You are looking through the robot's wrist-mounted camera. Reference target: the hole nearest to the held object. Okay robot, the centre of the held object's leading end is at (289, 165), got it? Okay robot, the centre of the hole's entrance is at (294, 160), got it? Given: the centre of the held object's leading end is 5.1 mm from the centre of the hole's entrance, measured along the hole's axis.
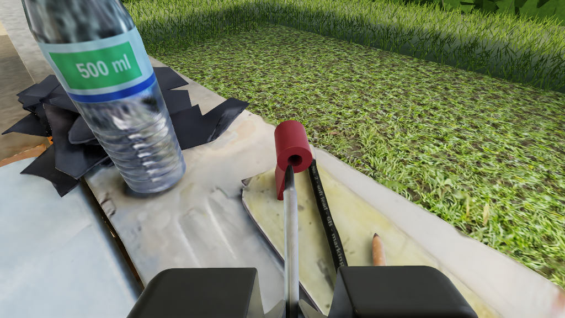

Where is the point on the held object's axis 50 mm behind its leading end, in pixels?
(290, 228)
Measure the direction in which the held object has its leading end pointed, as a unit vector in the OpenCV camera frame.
[0.01, -0.84, 0.55]
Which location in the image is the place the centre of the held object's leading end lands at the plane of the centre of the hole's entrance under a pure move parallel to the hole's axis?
(289, 161)
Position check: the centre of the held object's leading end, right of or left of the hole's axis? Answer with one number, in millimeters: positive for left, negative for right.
4.7
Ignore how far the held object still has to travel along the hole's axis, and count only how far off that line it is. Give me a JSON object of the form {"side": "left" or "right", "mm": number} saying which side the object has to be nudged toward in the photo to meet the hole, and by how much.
{"side": "right", "mm": 4.7}
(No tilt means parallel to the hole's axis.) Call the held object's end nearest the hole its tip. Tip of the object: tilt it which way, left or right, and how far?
7.6° to the left
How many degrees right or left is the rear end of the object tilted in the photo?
7.6° left.
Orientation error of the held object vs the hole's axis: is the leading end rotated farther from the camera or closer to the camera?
Closer
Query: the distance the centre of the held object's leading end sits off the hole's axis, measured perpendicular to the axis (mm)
4.7 mm
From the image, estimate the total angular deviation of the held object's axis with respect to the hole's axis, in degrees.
16.9 degrees
